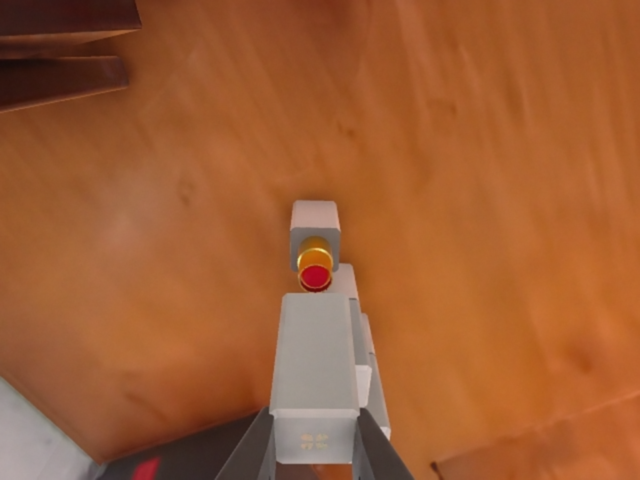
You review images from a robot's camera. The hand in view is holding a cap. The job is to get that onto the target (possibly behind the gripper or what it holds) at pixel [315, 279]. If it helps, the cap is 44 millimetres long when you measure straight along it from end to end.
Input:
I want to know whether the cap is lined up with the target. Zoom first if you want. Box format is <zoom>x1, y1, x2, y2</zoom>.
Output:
<zoom>190, 190, 440, 440</zoom>
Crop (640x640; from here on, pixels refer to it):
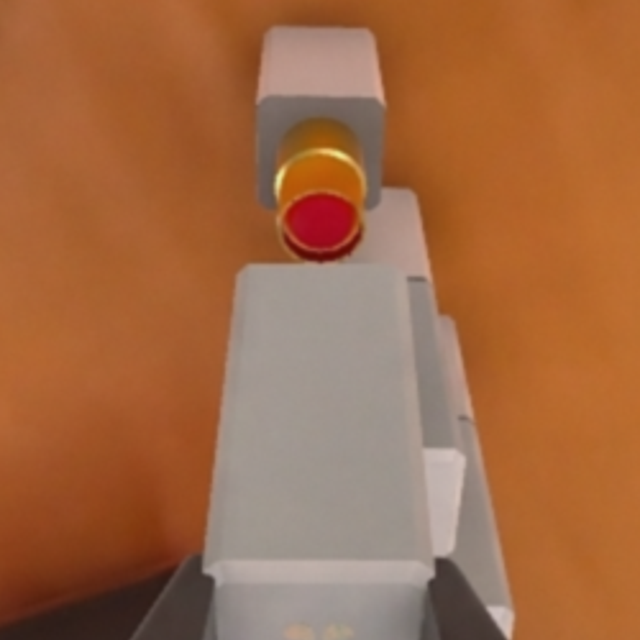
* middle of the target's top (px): (321, 228)
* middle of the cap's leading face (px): (321, 327)
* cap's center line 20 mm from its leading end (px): (320, 447)
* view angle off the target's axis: 31°
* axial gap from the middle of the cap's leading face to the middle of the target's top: 22 mm
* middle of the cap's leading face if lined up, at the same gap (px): (323, 315)
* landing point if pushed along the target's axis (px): (320, 239)
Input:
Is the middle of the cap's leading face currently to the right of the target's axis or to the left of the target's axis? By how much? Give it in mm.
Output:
0 mm
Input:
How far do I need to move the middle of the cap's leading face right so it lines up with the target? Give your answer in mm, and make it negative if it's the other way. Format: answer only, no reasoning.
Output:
0
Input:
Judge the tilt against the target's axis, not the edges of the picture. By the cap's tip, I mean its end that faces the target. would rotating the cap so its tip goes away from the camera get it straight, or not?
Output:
yes
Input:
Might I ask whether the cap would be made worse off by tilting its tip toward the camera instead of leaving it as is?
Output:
Yes
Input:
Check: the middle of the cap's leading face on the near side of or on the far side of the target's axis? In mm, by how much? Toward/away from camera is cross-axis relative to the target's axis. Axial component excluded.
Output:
2 mm to the far side
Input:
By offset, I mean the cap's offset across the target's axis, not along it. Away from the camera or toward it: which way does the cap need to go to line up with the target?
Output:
toward
